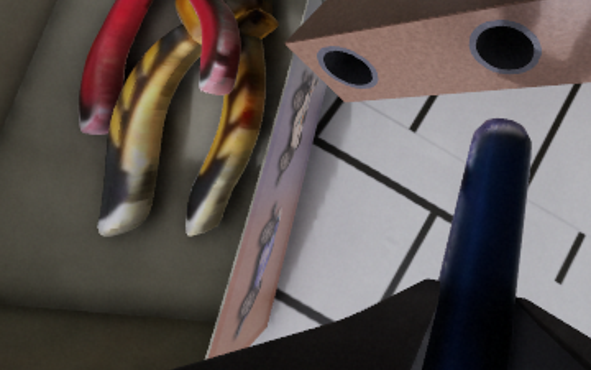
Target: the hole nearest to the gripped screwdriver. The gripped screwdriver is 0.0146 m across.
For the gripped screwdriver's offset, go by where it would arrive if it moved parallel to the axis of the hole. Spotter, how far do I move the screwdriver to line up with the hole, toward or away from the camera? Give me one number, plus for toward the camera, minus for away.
+7.4 mm
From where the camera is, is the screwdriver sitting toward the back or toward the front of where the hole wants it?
back
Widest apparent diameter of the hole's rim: 59 px
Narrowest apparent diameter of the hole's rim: 43 px
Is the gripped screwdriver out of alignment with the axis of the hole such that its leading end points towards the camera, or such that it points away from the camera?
Towards
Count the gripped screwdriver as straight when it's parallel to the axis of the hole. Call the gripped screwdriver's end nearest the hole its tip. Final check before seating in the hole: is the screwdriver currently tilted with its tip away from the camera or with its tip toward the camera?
It is tilted with its tip 5° toward the camera.
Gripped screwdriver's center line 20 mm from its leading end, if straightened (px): (489, 208)
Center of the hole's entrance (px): (504, 49)
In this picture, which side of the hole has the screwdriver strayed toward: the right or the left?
It has strayed toward the right.
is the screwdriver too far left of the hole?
no
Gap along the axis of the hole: 18.7 mm
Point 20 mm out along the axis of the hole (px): (490, 109)
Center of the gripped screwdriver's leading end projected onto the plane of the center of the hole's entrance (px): (515, 70)
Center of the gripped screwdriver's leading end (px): (504, 125)
